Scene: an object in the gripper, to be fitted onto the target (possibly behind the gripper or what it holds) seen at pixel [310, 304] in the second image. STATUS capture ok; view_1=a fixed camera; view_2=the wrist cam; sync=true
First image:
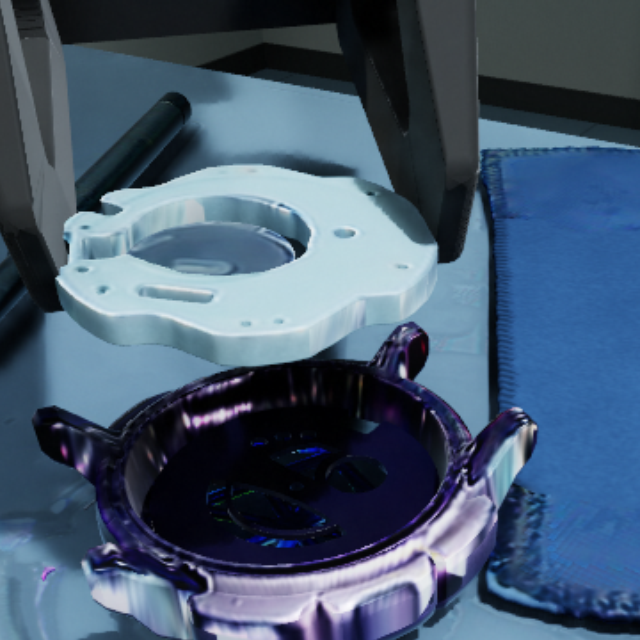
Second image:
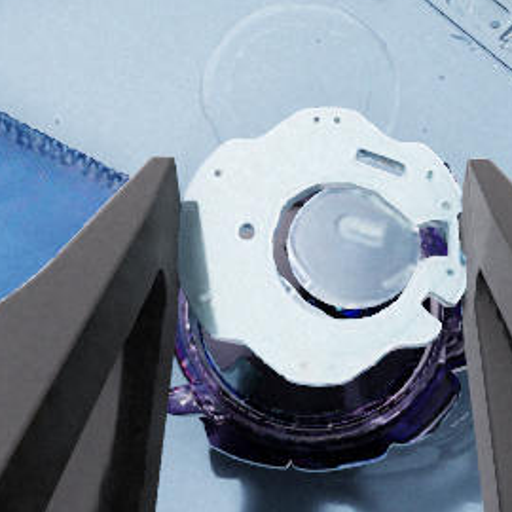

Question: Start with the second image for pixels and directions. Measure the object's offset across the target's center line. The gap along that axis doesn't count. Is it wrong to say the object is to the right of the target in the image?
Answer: No

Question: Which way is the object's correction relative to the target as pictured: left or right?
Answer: Left

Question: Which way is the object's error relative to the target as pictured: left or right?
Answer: Right

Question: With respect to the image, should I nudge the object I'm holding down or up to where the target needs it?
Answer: down

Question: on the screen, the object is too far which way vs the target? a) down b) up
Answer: b

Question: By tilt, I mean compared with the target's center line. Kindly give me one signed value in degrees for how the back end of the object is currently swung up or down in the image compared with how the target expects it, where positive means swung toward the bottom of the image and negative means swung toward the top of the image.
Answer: -2°

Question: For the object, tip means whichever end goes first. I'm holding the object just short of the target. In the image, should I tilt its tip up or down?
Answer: Up
